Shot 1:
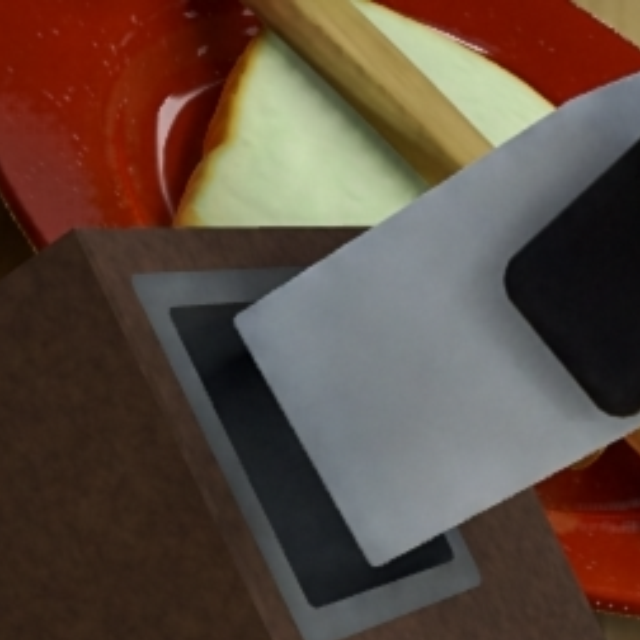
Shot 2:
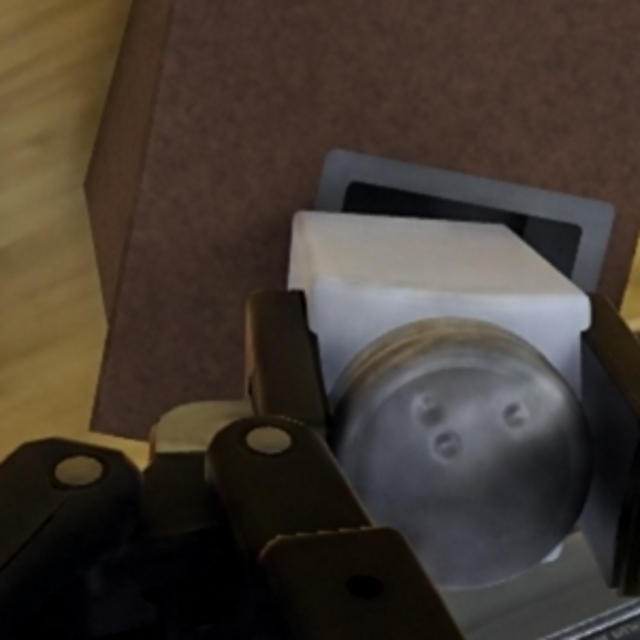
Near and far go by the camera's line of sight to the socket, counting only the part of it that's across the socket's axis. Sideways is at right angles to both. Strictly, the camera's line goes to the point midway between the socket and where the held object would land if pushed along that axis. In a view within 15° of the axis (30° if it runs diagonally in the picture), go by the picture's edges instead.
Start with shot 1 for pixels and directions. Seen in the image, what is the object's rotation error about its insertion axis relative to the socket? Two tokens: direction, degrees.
anticlockwise 7
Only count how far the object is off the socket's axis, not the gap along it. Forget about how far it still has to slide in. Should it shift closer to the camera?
Yes
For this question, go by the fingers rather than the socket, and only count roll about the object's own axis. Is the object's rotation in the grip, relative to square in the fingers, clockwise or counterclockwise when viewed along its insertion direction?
Clockwise
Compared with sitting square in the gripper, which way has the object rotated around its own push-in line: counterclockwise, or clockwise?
It has rotated clockwise, by 2 degrees.
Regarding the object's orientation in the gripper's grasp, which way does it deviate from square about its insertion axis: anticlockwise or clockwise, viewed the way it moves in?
Clockwise
